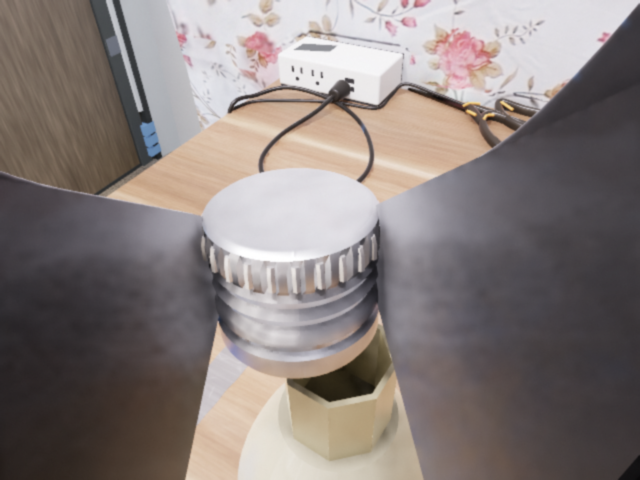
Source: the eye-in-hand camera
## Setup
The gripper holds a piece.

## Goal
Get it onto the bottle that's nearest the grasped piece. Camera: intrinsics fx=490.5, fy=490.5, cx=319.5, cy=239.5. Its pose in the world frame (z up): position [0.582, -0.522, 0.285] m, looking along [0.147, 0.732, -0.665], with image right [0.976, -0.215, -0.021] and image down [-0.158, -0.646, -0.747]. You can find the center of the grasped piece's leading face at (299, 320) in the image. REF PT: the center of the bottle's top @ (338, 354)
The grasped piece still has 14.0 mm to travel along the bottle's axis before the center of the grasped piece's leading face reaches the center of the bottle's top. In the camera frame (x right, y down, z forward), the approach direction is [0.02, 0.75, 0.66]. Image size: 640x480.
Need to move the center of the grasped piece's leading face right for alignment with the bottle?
yes
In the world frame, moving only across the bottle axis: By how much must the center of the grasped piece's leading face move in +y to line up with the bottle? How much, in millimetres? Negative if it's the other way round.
-0.8
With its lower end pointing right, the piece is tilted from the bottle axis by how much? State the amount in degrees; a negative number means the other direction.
1
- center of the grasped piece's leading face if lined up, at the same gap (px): (338, 316)
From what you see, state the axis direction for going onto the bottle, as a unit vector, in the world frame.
[0.00, 0.00, -1.00]
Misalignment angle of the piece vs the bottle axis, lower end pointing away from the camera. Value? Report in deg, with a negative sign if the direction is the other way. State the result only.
-7
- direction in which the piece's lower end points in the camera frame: [0.04, 0.83, 0.56]
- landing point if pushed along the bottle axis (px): (302, 358)
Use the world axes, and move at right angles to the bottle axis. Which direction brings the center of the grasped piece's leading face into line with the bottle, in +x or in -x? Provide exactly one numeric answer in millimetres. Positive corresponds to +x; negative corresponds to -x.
8.4
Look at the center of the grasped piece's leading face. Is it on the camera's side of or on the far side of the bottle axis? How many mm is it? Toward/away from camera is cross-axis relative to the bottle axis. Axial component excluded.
camera's side, 0.8 mm
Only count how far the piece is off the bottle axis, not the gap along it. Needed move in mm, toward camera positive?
-0.8 mm
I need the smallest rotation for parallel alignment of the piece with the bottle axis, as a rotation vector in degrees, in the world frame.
[7, -1, 0]
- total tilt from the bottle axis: 7°
